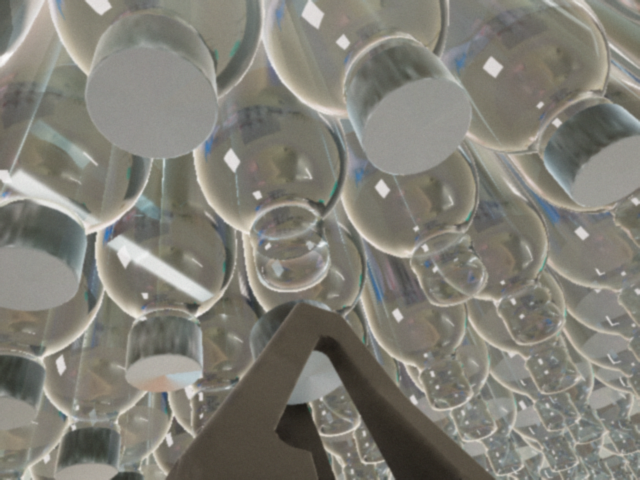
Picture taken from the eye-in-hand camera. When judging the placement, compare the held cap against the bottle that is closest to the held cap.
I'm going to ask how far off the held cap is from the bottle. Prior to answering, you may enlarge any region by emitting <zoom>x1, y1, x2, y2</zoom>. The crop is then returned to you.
<zoom>170, 200, 420, 450</zoom>
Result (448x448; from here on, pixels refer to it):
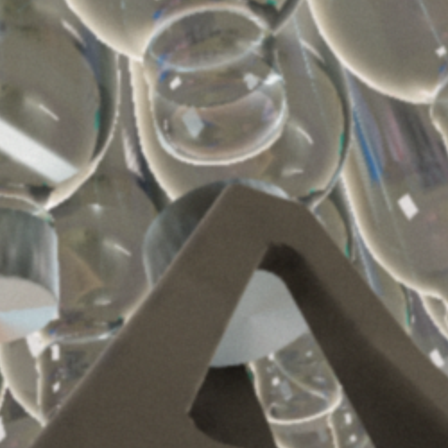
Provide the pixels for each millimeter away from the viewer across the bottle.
3.5
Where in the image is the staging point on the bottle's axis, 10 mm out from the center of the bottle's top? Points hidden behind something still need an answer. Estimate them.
x=232, y=167
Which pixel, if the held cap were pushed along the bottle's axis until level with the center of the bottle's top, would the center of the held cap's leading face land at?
x=206, y=159
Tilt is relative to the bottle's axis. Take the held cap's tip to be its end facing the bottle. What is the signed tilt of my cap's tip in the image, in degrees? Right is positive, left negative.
-7°
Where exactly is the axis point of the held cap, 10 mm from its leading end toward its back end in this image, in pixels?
x=236, y=281
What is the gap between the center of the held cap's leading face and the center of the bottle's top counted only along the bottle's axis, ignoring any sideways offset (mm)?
17.5 mm
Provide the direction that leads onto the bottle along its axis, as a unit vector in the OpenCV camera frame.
[-0.19, -0.71, 0.68]
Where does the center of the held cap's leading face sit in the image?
x=220, y=236
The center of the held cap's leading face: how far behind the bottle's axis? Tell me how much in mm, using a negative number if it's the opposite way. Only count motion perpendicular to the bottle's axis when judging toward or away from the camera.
9.2
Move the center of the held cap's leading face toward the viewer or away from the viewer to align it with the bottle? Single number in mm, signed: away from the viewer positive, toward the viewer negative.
-9.2
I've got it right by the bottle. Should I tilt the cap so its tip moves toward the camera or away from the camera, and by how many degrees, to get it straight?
Tip toward the camera, 7°
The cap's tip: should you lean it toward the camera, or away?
toward
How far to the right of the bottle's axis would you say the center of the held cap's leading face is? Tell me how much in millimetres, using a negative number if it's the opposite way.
-4.3
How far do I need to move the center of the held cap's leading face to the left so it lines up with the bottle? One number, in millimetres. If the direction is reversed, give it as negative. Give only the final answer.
-4.3
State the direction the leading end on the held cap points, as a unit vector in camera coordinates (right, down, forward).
[-0.30, -0.60, 0.74]
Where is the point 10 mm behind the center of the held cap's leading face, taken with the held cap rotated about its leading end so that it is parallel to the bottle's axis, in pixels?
x=230, y=286
